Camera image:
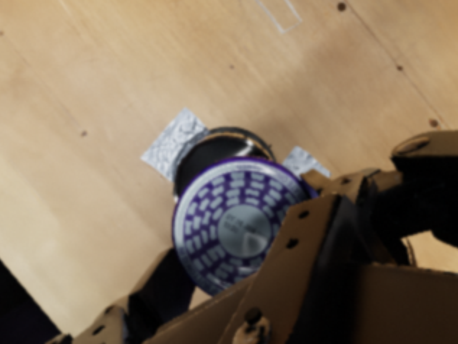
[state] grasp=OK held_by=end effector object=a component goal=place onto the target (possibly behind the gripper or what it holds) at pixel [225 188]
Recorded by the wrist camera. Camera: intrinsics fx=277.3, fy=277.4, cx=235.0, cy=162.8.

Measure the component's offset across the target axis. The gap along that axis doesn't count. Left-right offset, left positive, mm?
-9.3 mm
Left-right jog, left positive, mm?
9.3 mm
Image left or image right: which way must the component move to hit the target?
Image left
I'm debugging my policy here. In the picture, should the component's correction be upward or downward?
Upward
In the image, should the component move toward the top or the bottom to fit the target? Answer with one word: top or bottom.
top
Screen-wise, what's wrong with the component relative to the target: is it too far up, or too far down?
It's too far down on the screen.
